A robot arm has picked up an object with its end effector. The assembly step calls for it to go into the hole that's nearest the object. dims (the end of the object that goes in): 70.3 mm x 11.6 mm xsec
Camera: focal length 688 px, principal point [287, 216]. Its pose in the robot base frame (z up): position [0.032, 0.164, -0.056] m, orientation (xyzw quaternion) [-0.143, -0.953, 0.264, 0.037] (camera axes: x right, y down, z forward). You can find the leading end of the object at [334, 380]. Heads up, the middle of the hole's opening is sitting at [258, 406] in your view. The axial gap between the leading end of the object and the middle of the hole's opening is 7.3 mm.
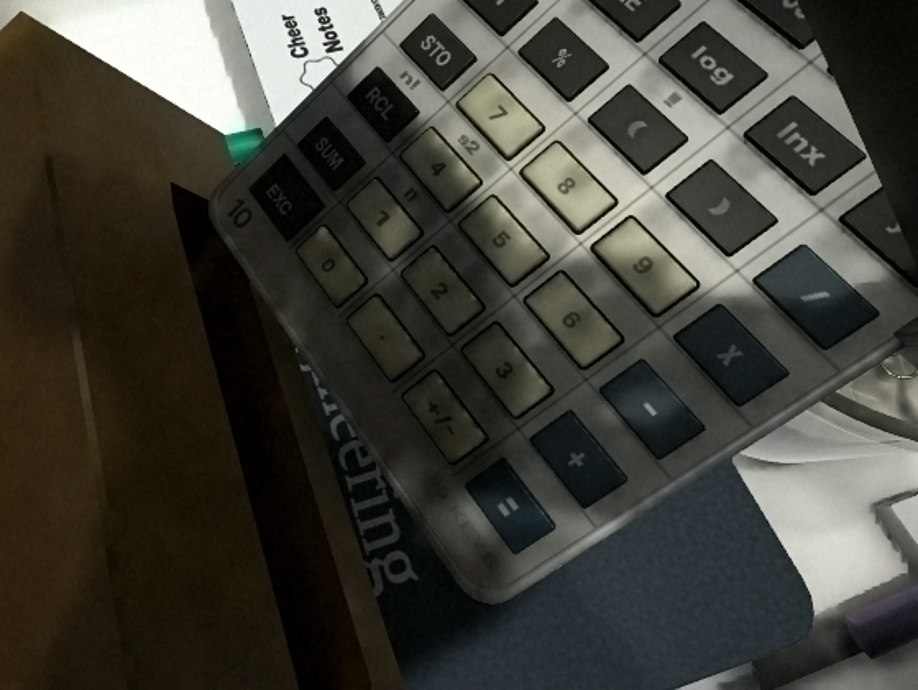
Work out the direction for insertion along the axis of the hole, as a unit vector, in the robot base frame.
[0.83, 0.00, -0.56]
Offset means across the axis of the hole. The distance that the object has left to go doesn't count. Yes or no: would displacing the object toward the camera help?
Yes
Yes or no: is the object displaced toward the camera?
No
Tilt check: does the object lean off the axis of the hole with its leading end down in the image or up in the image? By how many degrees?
11.4° down
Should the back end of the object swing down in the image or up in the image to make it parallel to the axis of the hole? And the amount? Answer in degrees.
11.4° down
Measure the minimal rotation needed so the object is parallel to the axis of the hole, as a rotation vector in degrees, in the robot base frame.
[-6, -1, -10]
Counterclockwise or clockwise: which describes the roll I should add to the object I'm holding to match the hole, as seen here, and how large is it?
Clockwise, 12.3°.
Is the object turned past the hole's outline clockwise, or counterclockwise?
counterclockwise
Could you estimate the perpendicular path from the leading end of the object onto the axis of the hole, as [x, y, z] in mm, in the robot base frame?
[6.3, 1.8, 9.2]
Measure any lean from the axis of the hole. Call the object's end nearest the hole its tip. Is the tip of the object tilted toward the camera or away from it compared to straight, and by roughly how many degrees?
Toward the camera, 2.2°
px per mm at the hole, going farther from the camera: 3.7
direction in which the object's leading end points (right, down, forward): [-0.70, 0.66, 0.28]
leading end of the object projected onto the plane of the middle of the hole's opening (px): [296, 400]
